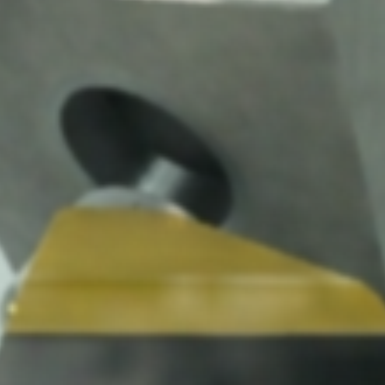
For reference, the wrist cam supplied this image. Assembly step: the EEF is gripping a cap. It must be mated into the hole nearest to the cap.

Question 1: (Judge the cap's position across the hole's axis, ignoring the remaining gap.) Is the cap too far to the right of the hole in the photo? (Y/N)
Y
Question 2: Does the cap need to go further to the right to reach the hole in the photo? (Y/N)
N
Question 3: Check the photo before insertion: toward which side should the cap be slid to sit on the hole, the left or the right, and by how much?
The left, 9 mm
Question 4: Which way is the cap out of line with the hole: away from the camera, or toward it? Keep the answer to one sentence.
It is out of line away from the camera.
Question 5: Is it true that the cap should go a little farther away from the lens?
No
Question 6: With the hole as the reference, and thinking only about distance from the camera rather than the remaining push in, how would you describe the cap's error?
Further from the camera than the target
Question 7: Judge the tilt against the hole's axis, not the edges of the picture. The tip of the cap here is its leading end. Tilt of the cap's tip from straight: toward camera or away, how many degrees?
Away, 8°
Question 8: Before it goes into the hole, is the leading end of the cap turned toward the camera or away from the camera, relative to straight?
away
